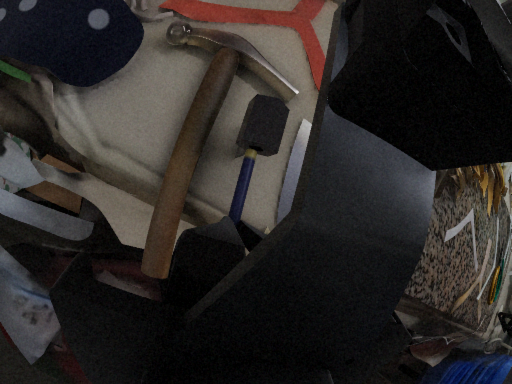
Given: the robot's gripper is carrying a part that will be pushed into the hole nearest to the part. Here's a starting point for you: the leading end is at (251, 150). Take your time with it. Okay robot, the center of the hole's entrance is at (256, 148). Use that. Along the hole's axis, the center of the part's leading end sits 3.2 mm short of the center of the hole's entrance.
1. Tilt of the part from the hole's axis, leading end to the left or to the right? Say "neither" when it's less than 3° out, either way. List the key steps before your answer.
Leading end at (251, 150)
30 mm back along its center line: (240, 192)
If it were straight, that would be at (239, 192)
The difference has a component of 1.4 px to the right
At about 1.54 px/mm, that's 1.4 / 1.54 = 0.9 mm
Its back end leans asin(0.9 / 30) = 2° that way, so its leading end points to the left
Answer: neither
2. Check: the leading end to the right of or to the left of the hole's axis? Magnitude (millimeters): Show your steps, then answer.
Leading end at (251, 150), hole at (256, 148)
Gap along the axis ≈ 3.2 mm
Pushed straight in, it lands at (253, 146)
Its miss has a component of 3.3 px to the left
Scale that way ≈ 1.45 px/mm
Offset = 3.3 / 1.45 = 2.3 mm
Answer: Left, 2.3 mm
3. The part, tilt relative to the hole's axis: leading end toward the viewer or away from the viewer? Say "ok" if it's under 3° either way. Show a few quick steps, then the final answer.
If it were straight, the part would be seen about 74° from end-on
It's seen about 66° from end-on
Its back end leans 74 - 66 = 8° toward the viewer, so its leading end points away from the viewer
Answer: Away
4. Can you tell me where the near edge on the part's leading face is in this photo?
(252, 148)
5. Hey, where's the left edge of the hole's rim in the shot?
(248, 146)
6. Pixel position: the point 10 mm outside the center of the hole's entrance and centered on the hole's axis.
(252, 161)
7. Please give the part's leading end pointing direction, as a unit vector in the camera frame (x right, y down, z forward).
[0.23, -0.94, 0.25]
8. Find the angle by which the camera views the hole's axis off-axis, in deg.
73°
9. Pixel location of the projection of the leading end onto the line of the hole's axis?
(254, 152)
